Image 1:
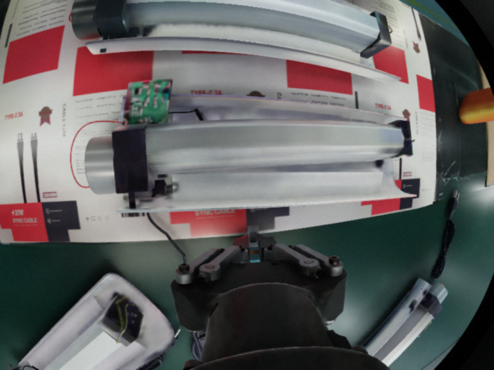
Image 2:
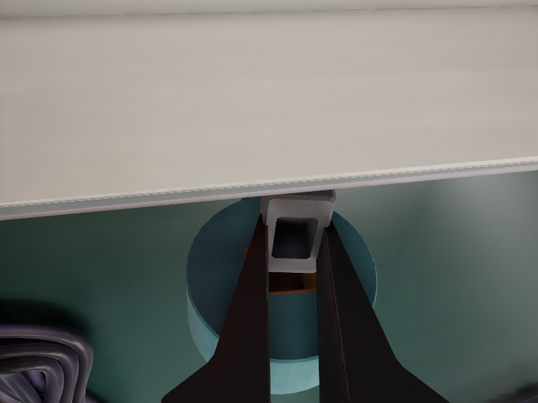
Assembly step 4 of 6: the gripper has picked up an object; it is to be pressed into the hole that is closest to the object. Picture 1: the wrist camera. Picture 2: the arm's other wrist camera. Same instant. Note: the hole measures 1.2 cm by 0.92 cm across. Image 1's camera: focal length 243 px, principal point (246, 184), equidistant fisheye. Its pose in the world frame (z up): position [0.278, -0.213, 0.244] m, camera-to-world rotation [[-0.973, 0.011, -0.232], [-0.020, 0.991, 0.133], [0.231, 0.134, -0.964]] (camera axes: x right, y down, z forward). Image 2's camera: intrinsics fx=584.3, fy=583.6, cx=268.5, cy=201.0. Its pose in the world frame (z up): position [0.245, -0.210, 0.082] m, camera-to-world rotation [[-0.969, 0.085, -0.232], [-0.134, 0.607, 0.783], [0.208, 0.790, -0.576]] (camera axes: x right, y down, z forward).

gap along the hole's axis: 7.7 mm
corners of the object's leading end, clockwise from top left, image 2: (256, 237), (314, 239), (317, 275), (257, 273)
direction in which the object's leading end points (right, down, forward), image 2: [-0.08, 0.66, 0.75]
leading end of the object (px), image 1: (253, 245)
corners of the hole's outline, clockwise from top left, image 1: (246, 250), (258, 249), (260, 253), (248, 254)
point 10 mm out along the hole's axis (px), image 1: (253, 242)
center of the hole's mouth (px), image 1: (253, 252)
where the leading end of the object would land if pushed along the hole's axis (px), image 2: (282, 277)
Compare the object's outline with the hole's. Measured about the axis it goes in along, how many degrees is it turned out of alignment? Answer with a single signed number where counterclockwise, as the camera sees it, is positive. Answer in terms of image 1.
-7 degrees
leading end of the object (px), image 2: (286, 256)
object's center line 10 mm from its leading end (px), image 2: (293, 219)
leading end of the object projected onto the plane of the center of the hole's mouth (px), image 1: (253, 252)
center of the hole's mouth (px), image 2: (282, 269)
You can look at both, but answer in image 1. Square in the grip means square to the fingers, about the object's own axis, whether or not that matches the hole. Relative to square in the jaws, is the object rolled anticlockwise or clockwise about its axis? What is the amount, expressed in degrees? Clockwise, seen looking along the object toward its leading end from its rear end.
1° anticlockwise
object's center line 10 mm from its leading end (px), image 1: (252, 236)
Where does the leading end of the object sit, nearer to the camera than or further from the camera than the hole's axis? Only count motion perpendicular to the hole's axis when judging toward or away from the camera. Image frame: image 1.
nearer
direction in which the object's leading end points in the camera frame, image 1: [0.03, 1.00, 0.07]
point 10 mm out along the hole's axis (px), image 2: (288, 239)
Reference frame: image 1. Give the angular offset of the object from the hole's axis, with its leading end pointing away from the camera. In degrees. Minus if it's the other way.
-4
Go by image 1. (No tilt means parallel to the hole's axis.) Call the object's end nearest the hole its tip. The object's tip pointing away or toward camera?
toward
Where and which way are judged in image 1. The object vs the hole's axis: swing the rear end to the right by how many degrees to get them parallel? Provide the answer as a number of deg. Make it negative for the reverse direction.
0
